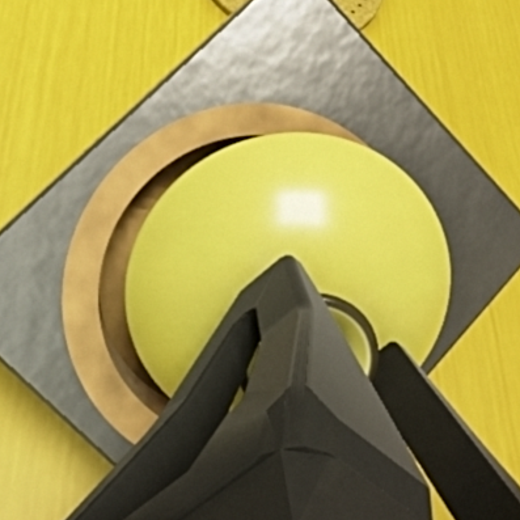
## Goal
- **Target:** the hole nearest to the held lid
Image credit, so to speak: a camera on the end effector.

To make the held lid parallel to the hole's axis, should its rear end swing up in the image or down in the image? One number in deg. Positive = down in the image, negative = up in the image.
-13.7
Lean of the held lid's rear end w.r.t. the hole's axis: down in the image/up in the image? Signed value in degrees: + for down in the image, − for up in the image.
13.7
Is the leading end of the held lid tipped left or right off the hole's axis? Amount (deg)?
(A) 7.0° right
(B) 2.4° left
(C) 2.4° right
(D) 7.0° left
A
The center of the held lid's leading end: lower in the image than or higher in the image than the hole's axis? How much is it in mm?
3 mm higher
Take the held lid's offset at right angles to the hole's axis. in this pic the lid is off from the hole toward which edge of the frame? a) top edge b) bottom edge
a
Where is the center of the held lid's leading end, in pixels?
(291, 288)
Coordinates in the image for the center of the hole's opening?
(254, 286)
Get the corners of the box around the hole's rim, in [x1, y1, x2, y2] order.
[98, 135, 396, 440]
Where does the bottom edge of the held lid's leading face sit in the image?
(287, 433)
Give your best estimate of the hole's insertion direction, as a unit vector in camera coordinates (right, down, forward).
[-0.27, 0.05, 0.96]
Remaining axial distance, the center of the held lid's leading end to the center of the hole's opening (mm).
20 mm
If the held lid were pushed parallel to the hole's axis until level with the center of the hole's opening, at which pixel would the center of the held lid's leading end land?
(273, 272)
